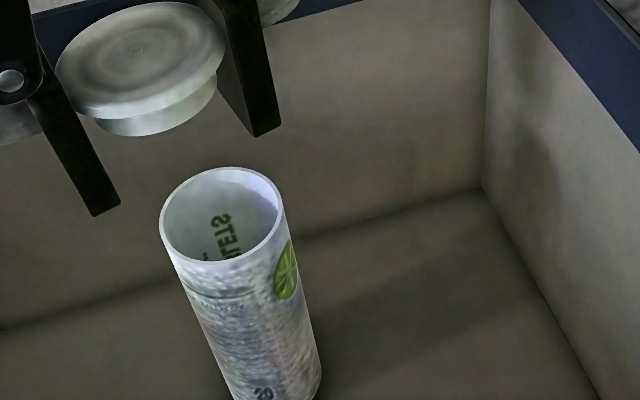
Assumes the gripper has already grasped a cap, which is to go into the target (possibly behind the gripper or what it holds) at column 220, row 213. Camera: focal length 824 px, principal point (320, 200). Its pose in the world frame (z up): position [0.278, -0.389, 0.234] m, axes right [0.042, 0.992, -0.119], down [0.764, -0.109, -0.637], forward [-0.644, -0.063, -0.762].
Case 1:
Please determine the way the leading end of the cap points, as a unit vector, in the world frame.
[0.06, 0.05, -1.00]
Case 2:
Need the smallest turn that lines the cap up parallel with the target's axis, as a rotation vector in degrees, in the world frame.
[-3, 4, 0]
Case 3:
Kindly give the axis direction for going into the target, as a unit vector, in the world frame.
[0.00, 0.00, -1.00]
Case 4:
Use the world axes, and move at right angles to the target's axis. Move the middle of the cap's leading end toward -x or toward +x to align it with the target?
+x
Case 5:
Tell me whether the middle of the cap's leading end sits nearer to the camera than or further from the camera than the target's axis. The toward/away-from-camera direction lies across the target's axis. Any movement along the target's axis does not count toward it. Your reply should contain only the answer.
further
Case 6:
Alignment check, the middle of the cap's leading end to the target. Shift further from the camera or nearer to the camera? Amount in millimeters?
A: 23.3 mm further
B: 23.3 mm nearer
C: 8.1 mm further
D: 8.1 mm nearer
D
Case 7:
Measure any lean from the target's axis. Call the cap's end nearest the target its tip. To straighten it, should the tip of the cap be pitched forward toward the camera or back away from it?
The tip should be pitched back away from the camera.
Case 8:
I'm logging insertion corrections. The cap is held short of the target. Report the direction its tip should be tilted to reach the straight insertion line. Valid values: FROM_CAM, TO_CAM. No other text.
FROM_CAM
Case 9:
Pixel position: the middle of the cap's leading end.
(154, 91)
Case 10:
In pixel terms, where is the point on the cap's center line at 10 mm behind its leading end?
(138, 53)
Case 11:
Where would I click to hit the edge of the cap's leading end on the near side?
(166, 130)
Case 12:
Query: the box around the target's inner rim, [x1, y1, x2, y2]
[163, 169, 278, 261]
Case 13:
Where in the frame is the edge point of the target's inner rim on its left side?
(163, 233)
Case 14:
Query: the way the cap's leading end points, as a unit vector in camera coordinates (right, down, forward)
[0.17, 0.68, 0.72]
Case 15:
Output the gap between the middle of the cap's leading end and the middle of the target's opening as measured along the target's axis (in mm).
34.5
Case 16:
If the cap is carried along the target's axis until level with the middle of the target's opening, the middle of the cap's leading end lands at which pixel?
(192, 196)
